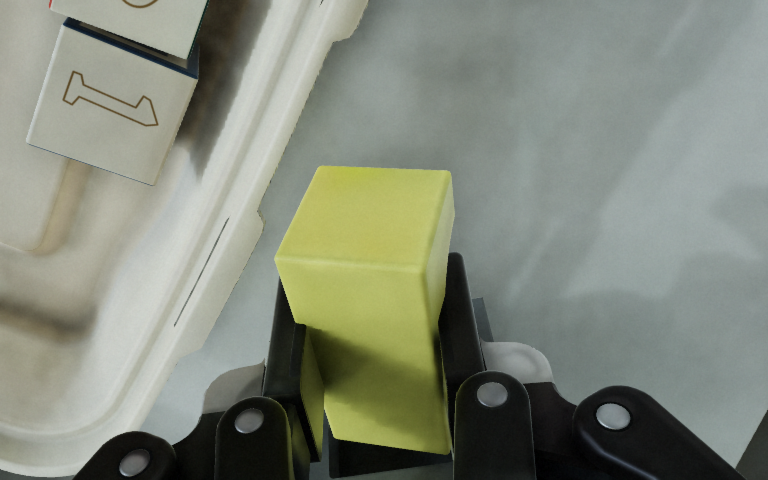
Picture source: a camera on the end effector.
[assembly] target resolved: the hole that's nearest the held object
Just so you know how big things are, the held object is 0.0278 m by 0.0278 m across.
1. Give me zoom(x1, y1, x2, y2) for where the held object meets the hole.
zoom(200, 70, 610, 480)
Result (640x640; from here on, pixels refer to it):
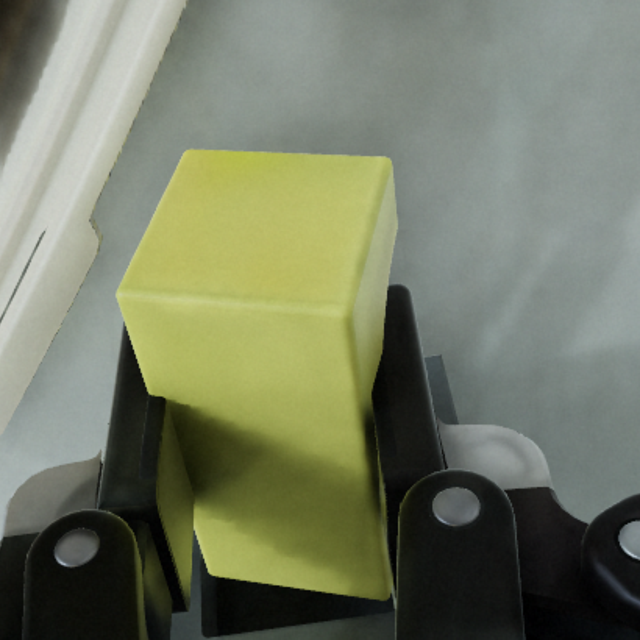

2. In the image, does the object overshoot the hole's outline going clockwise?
Yes.

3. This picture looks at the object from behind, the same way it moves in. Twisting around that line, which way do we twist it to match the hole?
Counterclockwise.

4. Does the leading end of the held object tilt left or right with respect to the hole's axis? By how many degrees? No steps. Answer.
0°

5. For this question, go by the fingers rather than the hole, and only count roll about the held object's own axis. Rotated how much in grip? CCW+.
-16°

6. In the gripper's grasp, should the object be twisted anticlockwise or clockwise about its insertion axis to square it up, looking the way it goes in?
Anticlockwise

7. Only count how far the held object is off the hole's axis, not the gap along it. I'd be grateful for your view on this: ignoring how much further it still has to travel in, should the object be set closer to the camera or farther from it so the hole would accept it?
closer

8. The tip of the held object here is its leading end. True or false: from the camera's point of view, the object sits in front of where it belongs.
False

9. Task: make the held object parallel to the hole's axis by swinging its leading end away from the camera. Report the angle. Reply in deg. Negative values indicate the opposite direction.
-1

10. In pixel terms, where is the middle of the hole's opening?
[291, 541]

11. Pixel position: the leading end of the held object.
[317, 512]

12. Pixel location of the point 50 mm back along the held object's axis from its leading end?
[271, 282]

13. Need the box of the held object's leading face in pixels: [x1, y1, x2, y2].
[207, 432, 419, 604]

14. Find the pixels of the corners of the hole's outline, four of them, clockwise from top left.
[198, 480], [371, 455], [397, 611], [201, 638]

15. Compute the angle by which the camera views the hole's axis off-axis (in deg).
35°

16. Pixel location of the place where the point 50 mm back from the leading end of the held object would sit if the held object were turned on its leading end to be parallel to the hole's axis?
[272, 277]

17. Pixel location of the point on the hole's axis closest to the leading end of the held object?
[288, 528]

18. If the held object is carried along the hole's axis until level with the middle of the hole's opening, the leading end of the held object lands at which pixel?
[319, 525]
